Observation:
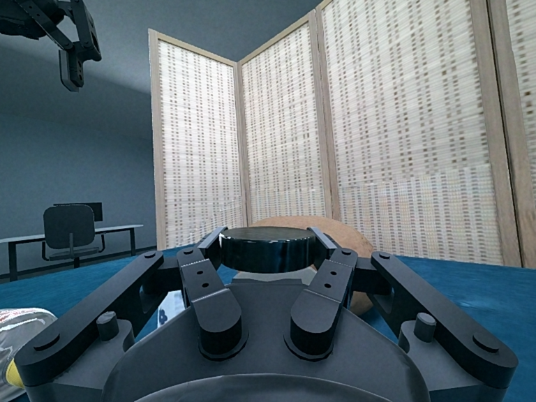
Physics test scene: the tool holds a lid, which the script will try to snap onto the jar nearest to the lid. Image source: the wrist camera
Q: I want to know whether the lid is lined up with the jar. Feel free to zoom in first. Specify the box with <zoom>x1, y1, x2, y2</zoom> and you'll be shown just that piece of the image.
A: <zoom>180, 180, 340, 340</zoom>
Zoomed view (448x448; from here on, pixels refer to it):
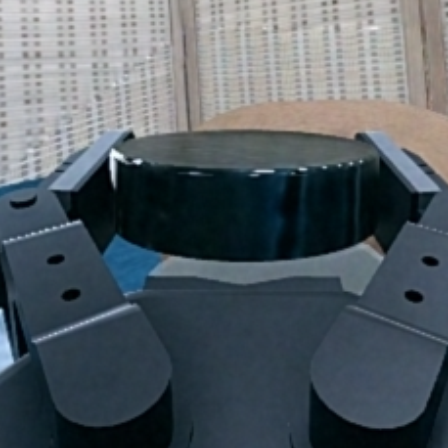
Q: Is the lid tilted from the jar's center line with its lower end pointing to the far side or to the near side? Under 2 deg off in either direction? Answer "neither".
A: neither
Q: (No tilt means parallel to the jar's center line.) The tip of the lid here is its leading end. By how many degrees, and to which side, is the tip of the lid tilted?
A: 5° to the left
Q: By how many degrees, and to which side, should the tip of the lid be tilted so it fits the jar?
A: 5° to the right
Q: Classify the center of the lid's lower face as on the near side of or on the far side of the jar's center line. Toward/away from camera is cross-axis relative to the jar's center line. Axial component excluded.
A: Far side
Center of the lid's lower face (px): (244, 214)
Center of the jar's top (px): (264, 265)
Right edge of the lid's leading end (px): (374, 215)
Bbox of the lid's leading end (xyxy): [110, 185, 378, 262]
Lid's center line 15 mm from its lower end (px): (244, 154)
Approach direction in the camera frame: [0.09, 1.00, -0.03]
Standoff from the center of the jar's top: 11.8 mm
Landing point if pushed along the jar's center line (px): (248, 262)
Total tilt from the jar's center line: 5 deg
